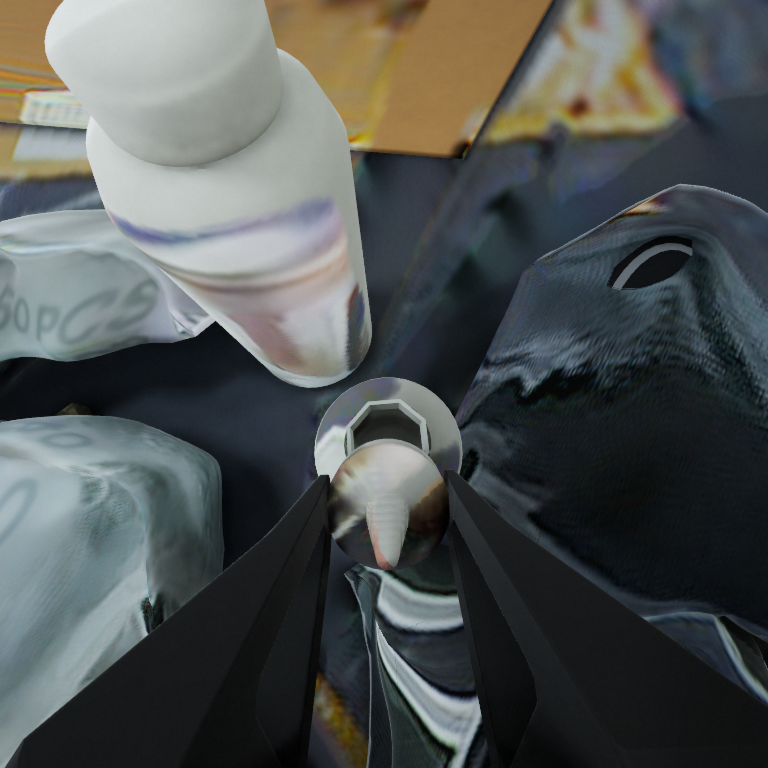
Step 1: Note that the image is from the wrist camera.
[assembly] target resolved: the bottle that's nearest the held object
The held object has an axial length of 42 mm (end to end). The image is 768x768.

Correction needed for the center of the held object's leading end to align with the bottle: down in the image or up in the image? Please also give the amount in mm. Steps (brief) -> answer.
Bottom at (387, 493), bottle at (387, 439)
Gap along the axis ≈ 5.4 mm
Pushed straight on, it lands at (387, 493)
Its miss has a component of 53.7 px down in the image
Scale that way ≈ 2.88 px/mm
Offset = 53.7 / 2.88 = 18.6 mm
So: 18.6 mm up
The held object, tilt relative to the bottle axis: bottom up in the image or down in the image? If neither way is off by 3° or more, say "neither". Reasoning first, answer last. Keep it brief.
Bottom at (387, 493)
30 mm back along its center line: (387, 535)
If it were straight, that would be at (387, 497)
The difference has a component of 38.9 px down in the image
At about 4.32 px/mm, that's 38.9 / 4.32 = 9.0 mm
Its rear end leans asin(9.0 / 30) = 17° that way, so its bottom points up in the image
So: Up
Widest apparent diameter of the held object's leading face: 111 px
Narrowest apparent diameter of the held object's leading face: 109 px
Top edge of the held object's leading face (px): (387, 438)
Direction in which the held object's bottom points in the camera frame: [0.01, -0.02, 1.00]
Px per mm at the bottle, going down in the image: 2.8
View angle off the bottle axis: 7°
